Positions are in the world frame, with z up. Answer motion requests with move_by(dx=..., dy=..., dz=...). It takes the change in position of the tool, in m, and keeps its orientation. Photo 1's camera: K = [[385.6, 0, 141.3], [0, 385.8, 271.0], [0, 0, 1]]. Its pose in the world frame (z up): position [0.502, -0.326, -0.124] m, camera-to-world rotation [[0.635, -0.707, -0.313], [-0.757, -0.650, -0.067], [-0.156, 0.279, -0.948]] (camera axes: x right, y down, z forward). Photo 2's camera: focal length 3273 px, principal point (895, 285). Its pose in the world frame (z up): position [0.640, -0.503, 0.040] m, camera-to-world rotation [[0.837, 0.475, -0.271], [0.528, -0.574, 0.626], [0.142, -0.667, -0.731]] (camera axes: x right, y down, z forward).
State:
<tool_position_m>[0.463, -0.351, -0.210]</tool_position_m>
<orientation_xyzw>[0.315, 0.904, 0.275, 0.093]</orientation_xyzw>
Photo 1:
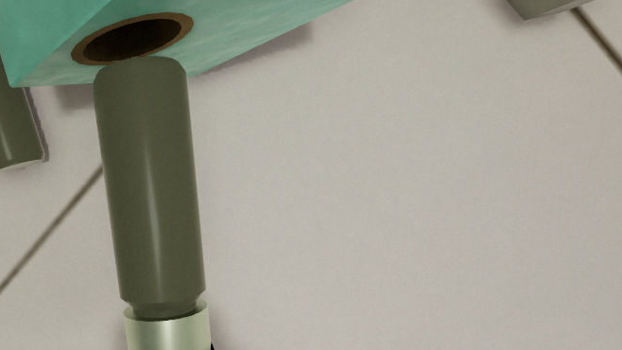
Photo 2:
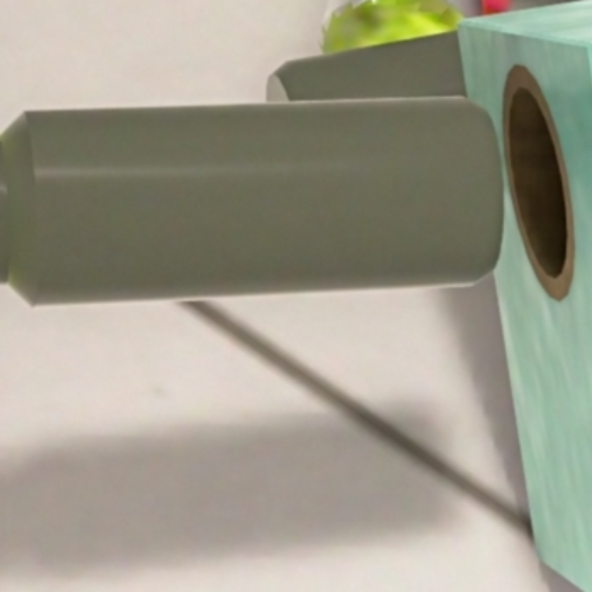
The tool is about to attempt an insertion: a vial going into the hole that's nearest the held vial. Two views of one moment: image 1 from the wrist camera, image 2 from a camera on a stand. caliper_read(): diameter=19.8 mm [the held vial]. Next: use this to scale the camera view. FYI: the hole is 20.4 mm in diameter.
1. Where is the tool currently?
[0.463, -0.351, -0.210]
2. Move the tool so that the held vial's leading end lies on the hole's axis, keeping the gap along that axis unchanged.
move_by(dx=0.000, dy=0.000, dz=0.000)
